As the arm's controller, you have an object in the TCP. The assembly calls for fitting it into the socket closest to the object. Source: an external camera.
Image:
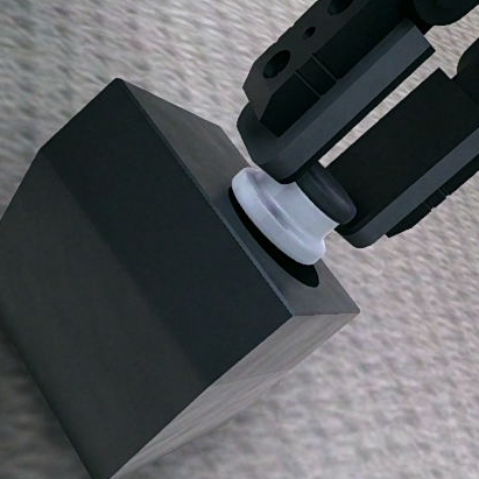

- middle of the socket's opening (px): (275, 236)
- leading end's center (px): (271, 223)
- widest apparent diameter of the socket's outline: 132 px
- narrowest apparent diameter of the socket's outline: 32 px
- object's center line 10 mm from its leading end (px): (308, 189)
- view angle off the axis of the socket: 76°
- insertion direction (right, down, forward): [-0.76, 0.63, 0.14]
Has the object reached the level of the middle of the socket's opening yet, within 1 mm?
yes
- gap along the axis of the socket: 1 mm
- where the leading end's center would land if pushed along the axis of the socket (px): (268, 226)
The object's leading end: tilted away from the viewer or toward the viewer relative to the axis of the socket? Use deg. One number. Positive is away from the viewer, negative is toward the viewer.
0
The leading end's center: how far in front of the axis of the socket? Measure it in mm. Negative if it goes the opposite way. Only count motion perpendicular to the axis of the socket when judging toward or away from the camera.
-1
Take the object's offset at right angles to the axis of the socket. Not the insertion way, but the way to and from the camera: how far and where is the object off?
1 mm too far from the camera
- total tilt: 1°
